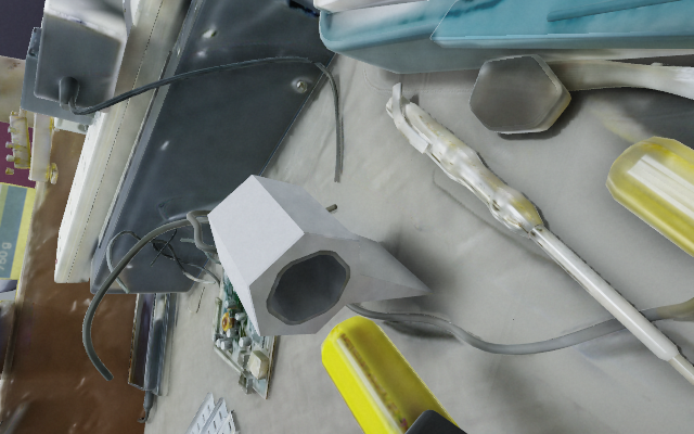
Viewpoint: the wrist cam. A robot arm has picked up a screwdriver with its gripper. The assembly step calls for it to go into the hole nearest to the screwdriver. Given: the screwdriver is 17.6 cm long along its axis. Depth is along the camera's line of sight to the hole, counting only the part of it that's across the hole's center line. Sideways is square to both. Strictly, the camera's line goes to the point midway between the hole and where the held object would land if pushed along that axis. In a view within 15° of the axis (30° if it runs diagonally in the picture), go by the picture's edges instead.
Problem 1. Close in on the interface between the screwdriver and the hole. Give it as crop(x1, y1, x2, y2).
crop(210, 184, 460, 434)
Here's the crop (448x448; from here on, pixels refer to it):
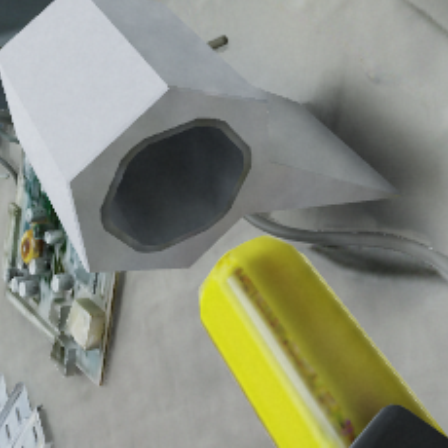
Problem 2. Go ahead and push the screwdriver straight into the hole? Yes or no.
No. Swing the screwdriver's rear end 14° to the near side, pivoting on its leading end. Then guide it straight in.
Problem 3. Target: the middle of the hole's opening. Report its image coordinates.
x=180, y=187
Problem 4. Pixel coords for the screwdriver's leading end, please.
x=230, y=260
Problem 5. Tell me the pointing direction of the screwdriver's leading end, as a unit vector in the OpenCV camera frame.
[-0.58, -0.61, 0.54]
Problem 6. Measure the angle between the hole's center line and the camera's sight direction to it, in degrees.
48°
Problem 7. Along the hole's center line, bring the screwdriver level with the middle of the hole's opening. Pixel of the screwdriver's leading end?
x=176, y=187
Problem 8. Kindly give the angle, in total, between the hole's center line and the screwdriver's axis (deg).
14°
